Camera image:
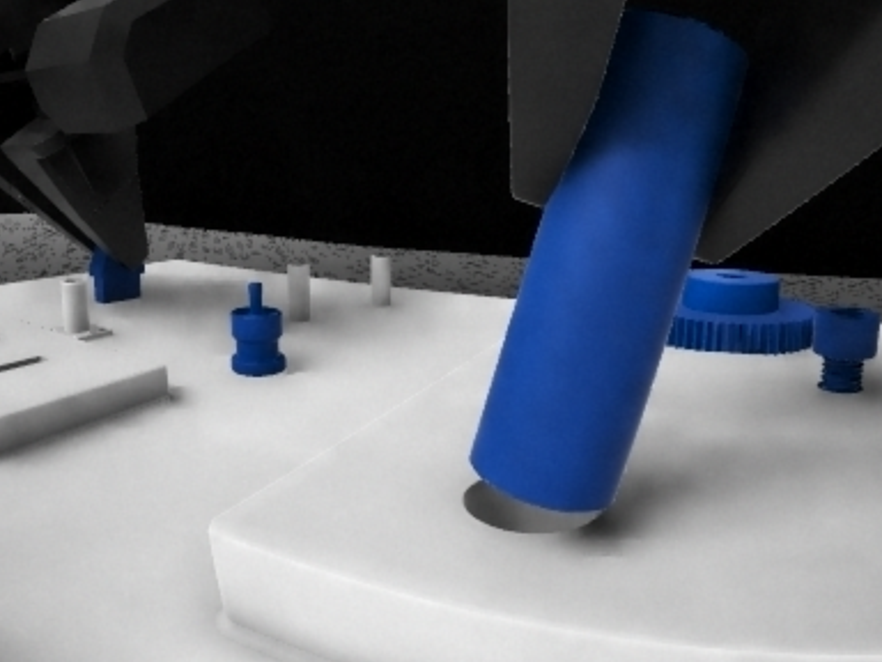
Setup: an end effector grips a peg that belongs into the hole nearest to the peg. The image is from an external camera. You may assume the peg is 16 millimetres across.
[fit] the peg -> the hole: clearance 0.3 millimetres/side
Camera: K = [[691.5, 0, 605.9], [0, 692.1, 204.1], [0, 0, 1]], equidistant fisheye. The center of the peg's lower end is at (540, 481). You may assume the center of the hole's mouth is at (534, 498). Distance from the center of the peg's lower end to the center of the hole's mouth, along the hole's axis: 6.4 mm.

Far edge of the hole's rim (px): (534, 469)
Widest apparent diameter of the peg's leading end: 150 px
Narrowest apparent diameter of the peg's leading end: 49 px
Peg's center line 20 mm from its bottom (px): (596, 303)
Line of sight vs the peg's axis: 71 degrees
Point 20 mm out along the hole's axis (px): (536, 339)
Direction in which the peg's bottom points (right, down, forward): [-0.30, 0.95, -0.07]
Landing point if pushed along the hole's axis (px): (540, 532)
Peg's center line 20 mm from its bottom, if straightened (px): (545, 297)
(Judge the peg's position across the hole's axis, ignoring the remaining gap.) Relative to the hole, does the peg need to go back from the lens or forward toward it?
Back from the lens, 8 mm.
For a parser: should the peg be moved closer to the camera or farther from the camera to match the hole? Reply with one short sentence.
It should be moved farther from the camera.
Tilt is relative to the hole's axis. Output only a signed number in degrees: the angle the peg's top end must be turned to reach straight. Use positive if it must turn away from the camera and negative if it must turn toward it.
-5
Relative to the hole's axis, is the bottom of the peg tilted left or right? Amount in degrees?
15 degrees left
